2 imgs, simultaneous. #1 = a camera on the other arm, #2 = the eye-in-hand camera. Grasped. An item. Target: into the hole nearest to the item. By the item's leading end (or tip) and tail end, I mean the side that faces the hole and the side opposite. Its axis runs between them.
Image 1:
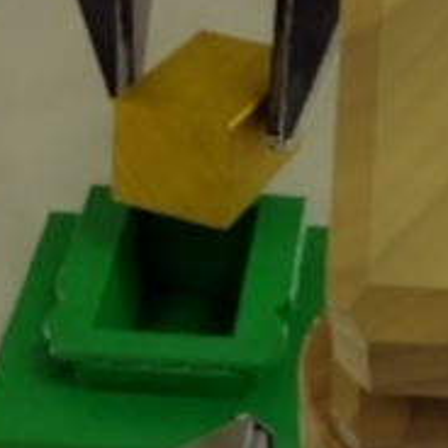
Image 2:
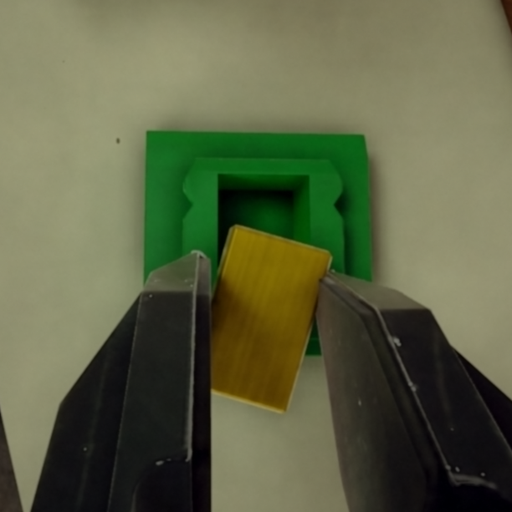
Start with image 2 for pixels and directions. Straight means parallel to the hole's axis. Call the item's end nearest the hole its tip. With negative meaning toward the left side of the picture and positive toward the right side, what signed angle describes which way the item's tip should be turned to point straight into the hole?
-4°
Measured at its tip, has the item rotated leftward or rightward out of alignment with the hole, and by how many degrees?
Rightward, 4°
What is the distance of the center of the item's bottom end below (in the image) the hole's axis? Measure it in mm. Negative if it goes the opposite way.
11.4
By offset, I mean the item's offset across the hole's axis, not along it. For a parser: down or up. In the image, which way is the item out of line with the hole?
down
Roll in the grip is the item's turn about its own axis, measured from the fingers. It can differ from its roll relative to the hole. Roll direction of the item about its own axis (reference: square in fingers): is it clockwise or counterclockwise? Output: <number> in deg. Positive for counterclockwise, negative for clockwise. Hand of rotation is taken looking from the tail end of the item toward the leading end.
-16
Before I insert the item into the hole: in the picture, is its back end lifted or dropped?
Dropped
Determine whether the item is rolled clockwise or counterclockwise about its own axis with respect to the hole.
clockwise
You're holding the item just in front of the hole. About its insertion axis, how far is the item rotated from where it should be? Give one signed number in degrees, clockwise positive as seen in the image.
+16°
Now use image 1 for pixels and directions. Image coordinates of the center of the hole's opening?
(179, 264)
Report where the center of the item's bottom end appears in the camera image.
(210, 175)
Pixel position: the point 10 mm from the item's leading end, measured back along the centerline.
(213, 104)
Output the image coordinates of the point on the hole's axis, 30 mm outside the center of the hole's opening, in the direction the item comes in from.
(161, 54)
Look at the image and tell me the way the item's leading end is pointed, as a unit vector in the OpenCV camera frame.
[-0.10, 0.78, 0.62]
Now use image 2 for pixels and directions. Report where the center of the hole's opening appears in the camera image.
(264, 246)
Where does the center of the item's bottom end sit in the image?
(254, 308)
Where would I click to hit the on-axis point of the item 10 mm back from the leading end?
(258, 316)
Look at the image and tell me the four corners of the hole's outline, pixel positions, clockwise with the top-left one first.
(216, 172), (310, 174), (312, 322), (216, 321)
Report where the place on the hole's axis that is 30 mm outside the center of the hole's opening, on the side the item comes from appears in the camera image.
(295, 226)
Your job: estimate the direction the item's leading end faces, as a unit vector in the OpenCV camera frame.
[0.02, 0.01, 1.00]
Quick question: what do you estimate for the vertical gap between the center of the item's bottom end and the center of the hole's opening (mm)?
6.1 mm
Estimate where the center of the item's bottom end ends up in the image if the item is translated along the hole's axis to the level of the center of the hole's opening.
(250, 308)
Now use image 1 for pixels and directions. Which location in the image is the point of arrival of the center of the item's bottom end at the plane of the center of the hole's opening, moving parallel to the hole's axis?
(212, 214)
